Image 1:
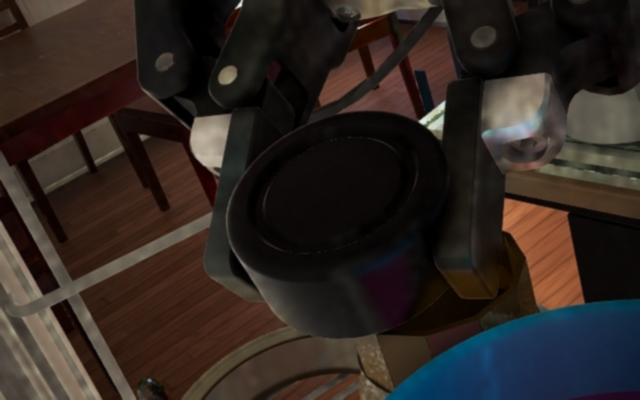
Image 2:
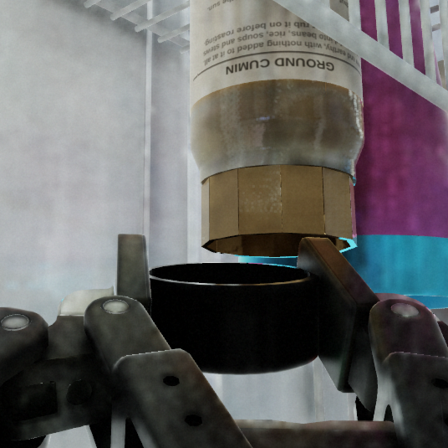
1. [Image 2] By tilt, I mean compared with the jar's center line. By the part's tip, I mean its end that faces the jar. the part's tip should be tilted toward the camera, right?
no
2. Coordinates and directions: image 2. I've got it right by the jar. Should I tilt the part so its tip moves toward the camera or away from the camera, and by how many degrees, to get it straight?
Tip away from the camera, 14°
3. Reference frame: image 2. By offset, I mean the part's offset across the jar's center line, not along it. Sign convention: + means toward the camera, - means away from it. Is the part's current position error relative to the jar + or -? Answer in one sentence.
The error is +.
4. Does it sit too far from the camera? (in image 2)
No.
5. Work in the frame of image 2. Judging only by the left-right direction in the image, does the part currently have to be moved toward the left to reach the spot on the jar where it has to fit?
No
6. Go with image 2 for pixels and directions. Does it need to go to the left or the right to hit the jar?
right
